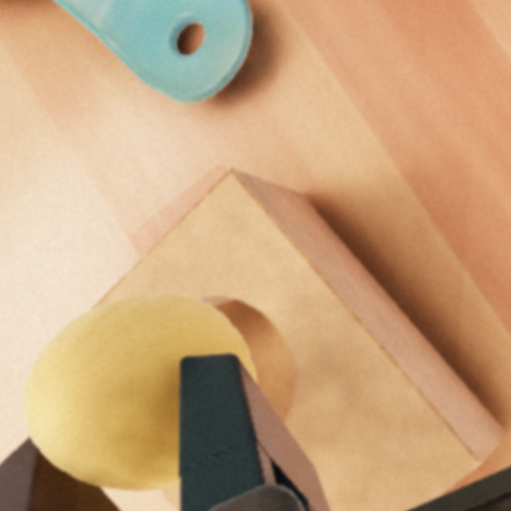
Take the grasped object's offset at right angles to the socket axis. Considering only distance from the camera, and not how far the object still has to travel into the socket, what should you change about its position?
Move it farther from the camera

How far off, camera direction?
3.0 mm too close to the camera.

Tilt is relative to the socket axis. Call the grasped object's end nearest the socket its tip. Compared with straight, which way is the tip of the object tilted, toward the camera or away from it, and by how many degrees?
Away from the camera, 3°

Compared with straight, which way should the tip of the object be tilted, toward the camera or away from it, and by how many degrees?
Toward the camera, 3°
